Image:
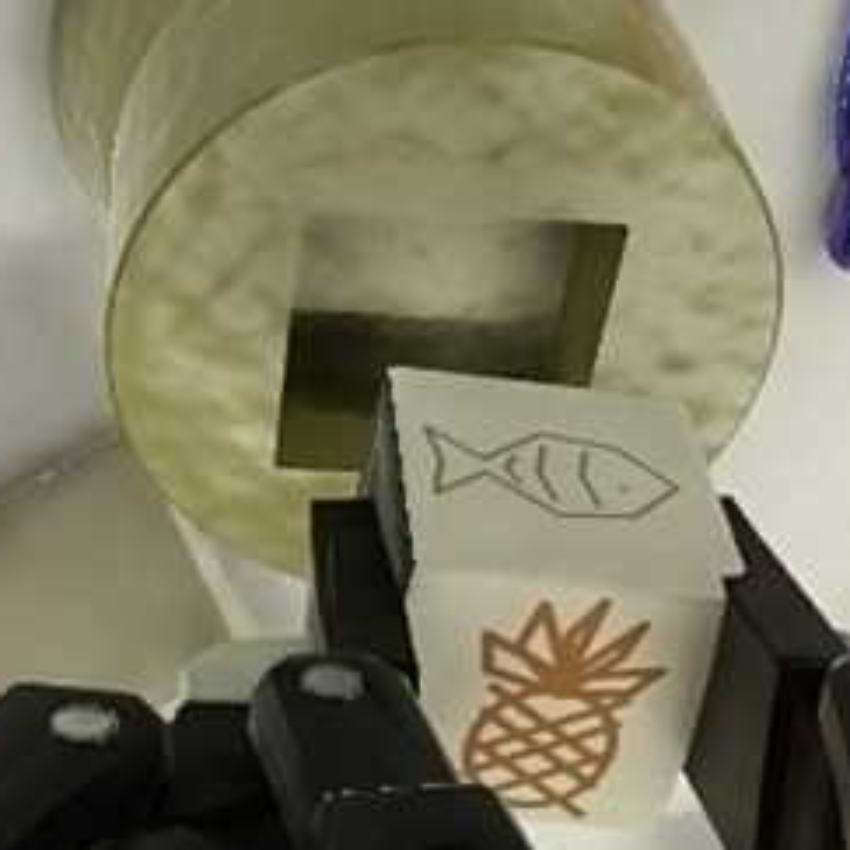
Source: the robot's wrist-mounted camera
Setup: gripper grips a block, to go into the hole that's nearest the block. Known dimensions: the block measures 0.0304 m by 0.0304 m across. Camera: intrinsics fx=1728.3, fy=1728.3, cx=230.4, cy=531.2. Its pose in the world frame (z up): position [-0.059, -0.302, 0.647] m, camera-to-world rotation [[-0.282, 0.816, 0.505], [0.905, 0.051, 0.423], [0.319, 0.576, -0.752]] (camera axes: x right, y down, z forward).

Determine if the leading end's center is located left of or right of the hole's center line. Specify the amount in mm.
Right, 2.8 mm

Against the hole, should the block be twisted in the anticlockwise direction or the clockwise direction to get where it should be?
anticlockwise

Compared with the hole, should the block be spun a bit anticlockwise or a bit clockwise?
anticlockwise

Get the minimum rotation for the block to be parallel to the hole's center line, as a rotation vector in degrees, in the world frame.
[-2, 2, 1]

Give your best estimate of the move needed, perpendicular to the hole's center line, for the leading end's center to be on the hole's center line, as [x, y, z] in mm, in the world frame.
[-1.4, -4.0, -0.9]

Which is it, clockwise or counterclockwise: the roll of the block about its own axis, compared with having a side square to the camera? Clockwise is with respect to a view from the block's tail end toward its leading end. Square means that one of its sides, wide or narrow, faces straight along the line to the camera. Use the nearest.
Clockwise

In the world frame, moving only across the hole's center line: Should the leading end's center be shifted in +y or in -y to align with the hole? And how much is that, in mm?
-y, 4.0 mm

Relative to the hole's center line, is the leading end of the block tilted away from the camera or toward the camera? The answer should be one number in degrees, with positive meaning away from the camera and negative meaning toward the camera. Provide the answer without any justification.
3

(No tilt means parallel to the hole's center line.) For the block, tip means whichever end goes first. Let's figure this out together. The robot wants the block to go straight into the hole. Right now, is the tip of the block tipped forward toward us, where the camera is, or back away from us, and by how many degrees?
Back away from us, 3 degrees.

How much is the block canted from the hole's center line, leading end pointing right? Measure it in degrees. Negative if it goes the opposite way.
0

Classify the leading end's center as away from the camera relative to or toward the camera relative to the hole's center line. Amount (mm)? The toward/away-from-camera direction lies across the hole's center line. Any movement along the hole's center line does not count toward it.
Away, 3.4 mm

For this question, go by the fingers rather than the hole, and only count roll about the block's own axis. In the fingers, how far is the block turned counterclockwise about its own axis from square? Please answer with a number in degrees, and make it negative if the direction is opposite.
-7

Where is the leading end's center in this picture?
[500, 500]

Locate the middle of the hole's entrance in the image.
[442, 353]

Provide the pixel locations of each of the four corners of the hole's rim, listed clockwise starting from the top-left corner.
[300, 209], [631, 223], [566, 479], [272, 469]

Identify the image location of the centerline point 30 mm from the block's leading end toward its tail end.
[543, 703]

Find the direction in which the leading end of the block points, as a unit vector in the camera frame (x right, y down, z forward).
[-0.01, -0.62, 0.78]

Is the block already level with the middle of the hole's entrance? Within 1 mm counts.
No

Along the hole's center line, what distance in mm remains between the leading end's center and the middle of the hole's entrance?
22.7 mm

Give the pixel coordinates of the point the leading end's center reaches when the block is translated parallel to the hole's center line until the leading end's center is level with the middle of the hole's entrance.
[471, 371]

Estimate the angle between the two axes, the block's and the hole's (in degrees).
3°
